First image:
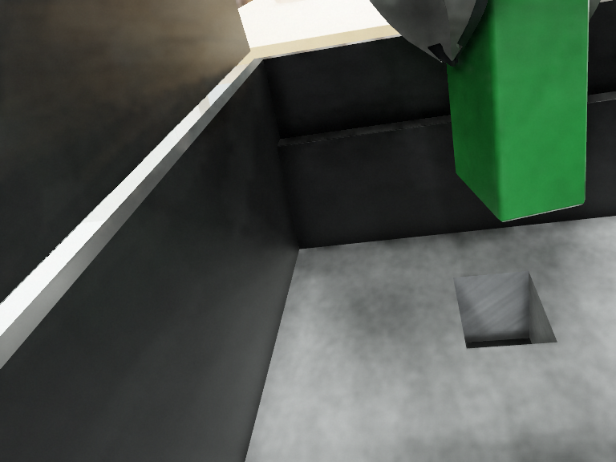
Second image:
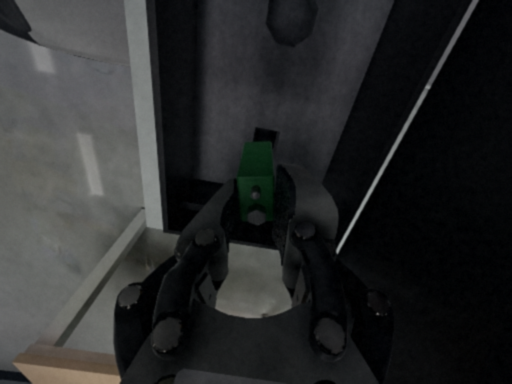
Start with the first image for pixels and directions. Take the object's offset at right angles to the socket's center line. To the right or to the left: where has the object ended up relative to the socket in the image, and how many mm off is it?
To the right, 4.5 mm
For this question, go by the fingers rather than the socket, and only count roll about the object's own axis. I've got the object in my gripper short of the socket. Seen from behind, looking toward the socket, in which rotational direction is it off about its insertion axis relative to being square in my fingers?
Counter-clockwise
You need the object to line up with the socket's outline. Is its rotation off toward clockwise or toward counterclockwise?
It's off toward counterclockwise.
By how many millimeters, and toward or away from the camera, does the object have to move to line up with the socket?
1.4 mm away from the camera.
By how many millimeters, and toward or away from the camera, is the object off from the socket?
1.4 mm toward the camera.
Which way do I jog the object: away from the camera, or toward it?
away
